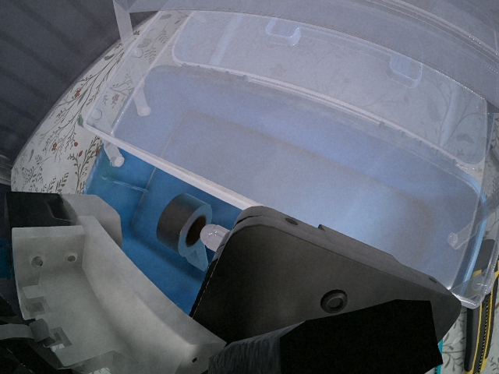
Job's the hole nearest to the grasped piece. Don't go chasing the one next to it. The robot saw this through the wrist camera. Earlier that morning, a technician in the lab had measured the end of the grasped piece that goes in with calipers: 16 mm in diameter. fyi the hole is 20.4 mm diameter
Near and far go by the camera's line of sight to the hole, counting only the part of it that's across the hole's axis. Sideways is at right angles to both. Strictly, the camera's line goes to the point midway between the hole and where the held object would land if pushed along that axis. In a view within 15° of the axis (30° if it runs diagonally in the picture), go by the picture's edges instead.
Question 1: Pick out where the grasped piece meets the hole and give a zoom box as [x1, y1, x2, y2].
[140, 190, 240, 290]
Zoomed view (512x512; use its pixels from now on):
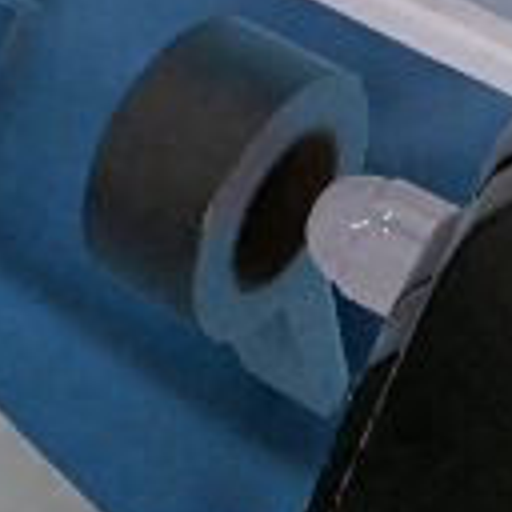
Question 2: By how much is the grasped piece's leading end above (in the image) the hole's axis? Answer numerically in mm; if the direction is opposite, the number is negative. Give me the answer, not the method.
2.0
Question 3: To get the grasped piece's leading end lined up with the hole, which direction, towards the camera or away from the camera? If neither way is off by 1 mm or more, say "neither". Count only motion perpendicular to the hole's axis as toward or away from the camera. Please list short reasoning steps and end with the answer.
Leading end at [315, 207], hole at [287, 210]
Gap along the axis ≈ 1.7 mm
Pushed straight in, it lands at [304, 201]
Its miss has a component of 10.8 px away from the camera
Scale that way ≈ 3.11 px/mm
Offset = 10.8 / 3.11 = 3.5 mm
Final answer: Towards
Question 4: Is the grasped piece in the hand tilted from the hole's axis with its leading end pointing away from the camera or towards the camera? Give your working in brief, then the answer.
Leading end at [315, 207]
10 mm back along its center line: [385, 243]
If it were straight, that would be at [382, 243]
The difference has a component of 4.2 px away from the camera
At about 2.55 px/mm, that's 4.2 / 2.55 = 1.6 mm
Its tail end leans asin(1.6 / 10) = 9° that way, so its leading end points towards the camera
Final answer: Towards
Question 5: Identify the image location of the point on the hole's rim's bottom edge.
[247, 284]
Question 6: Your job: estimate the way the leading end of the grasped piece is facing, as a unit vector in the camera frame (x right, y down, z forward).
[-0.90, -0.42, 0.11]
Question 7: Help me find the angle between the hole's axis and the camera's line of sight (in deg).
67°
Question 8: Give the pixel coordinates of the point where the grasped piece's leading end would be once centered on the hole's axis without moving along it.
[298, 216]
